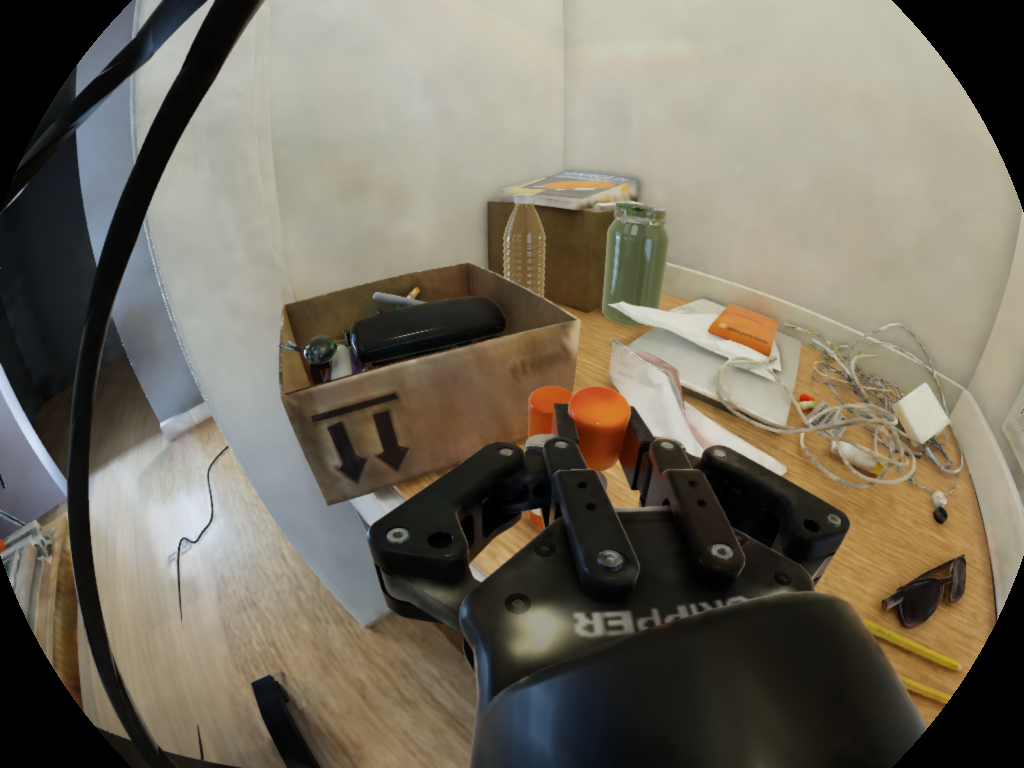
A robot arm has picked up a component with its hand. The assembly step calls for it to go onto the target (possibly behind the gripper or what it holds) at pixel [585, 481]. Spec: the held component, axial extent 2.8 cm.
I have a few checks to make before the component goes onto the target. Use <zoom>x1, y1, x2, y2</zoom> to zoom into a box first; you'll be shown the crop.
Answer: <zoom>510, 390, 650, 530</zoom>
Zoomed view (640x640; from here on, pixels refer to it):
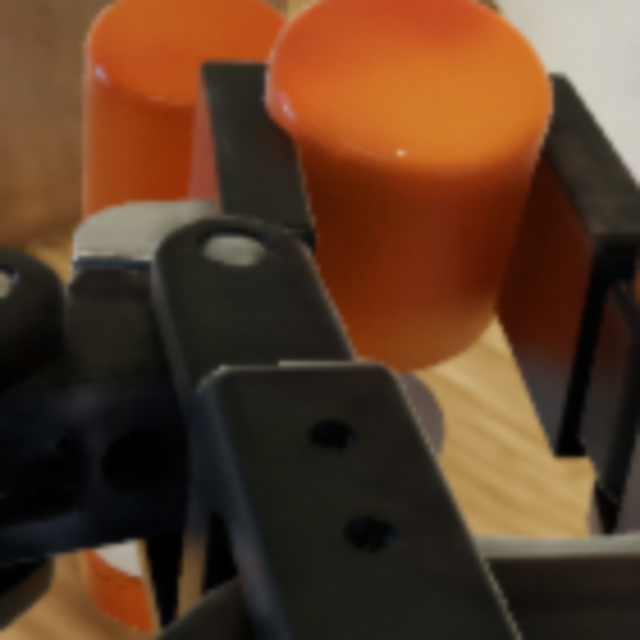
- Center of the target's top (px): (346, 419)
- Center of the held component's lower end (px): (372, 274)
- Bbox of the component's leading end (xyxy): [241, 181, 500, 376]
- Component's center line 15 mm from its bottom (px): (395, 168)
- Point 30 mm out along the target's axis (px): (385, 206)
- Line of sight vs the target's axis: 42°
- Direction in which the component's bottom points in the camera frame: [0.00, 0.79, 0.62]
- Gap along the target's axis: 17 mm
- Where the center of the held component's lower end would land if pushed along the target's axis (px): (351, 387)
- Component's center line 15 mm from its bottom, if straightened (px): (391, 159)
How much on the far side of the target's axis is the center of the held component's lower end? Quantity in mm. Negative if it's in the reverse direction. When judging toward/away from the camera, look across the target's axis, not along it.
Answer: 5
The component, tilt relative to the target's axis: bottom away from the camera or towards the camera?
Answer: Away
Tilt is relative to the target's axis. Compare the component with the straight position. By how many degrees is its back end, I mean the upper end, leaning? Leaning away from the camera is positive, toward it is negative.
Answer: -4°
